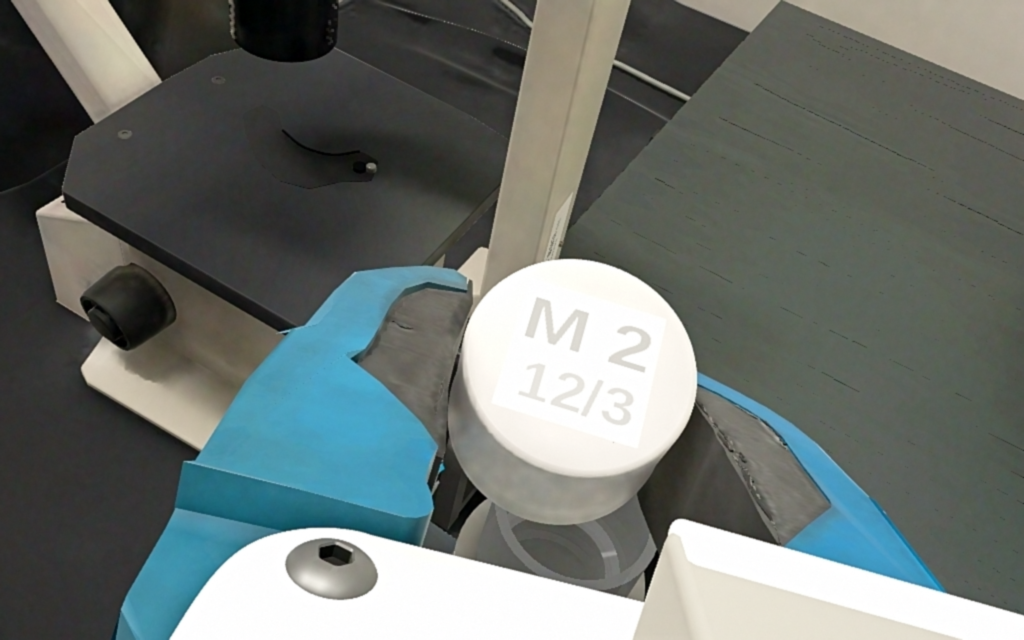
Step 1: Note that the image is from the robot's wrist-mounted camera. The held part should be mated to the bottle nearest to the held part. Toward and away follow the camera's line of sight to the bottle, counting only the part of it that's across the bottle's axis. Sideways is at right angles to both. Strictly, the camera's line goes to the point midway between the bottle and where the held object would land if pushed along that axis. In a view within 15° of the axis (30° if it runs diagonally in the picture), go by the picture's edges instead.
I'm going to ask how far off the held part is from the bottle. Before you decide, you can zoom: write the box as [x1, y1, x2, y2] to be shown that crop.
[290, 130, 800, 640]
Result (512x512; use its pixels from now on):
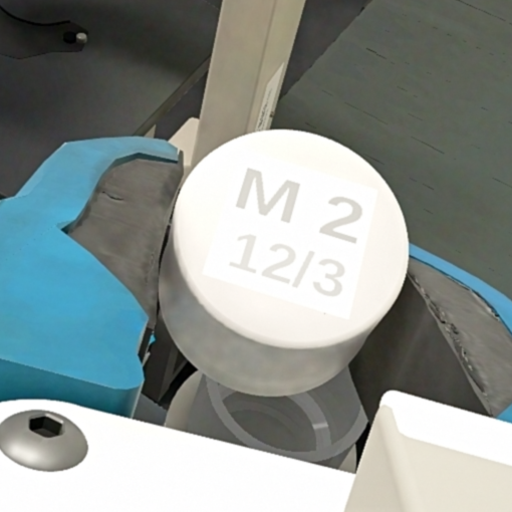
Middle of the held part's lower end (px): [266, 288]
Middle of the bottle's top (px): [289, 381]
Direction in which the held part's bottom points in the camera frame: [-0.12, 0.45, 0.89]
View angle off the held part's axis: 23°
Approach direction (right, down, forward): [-0.18, 0.66, 0.72]
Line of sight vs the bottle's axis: 33°

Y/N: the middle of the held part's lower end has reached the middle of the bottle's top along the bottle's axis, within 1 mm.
No
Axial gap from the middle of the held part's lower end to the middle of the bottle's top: 21 mm
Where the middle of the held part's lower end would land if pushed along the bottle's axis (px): [244, 346]

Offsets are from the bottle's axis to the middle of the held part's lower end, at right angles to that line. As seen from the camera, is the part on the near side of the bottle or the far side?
far

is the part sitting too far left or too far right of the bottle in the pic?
too far left

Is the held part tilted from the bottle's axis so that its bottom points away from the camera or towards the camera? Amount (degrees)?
16° away

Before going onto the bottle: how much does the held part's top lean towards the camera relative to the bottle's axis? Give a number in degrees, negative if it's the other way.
16
